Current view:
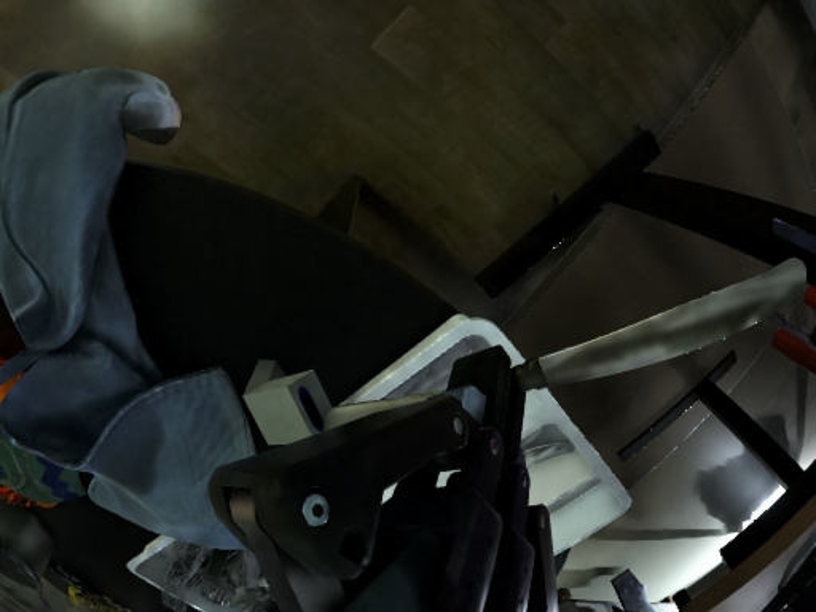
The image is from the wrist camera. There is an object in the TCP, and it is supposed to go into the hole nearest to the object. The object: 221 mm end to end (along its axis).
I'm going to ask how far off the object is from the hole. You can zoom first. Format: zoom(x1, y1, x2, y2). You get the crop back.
zoom(270, 360, 430, 520)
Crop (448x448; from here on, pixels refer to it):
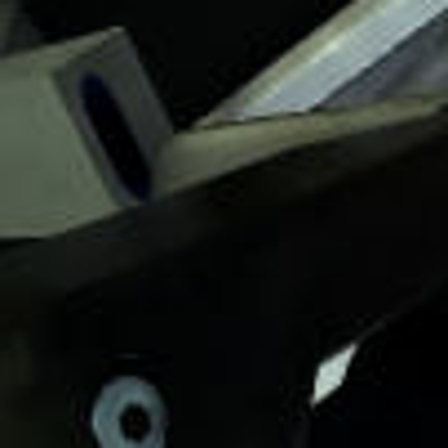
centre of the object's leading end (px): (164, 190)
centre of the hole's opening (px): (117, 138)
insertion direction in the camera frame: [-0.76, 0.27, 0.58]
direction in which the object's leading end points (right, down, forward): [-0.77, 0.34, 0.54]
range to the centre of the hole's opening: 21.4 cm
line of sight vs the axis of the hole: 37°
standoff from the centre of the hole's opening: 5 mm
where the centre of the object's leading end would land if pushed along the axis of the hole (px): (147, 192)
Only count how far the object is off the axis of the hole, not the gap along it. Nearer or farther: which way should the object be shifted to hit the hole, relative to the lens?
Nearer
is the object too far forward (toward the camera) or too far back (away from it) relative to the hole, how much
too far back, 6 mm
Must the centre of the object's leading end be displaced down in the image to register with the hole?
no
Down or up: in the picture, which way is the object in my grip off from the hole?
down
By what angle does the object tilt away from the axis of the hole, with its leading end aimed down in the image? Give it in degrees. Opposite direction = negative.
4
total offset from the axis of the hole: 12 mm
